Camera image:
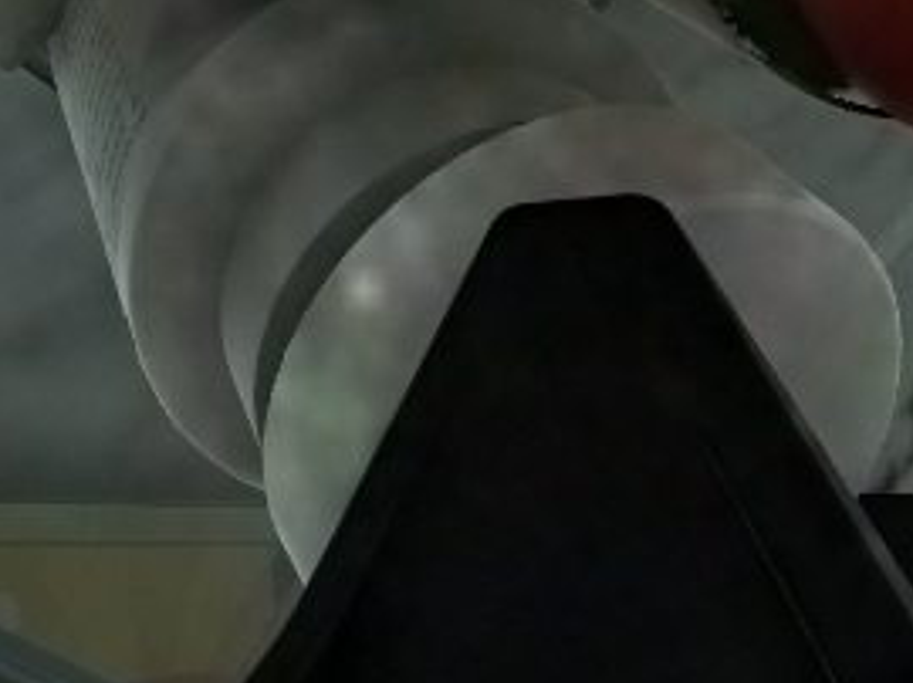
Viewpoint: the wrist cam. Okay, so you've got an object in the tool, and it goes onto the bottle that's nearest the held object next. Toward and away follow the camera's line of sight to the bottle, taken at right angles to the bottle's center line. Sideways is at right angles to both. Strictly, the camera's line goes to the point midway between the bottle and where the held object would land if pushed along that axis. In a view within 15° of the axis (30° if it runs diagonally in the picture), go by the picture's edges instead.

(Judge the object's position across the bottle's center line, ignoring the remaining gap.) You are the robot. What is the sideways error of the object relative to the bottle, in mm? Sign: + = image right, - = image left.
+2.0 mm
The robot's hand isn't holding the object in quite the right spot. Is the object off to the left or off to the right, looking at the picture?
It's off to the right.
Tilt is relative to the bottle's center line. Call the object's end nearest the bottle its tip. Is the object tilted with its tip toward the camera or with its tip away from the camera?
It's tilted 9° with its tip toward the camera.
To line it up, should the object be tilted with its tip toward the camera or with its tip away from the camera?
Tilt it 9° with its tip away from the camera.
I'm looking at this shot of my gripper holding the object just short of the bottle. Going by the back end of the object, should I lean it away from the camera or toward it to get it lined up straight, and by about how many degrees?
Toward the camera, 9°
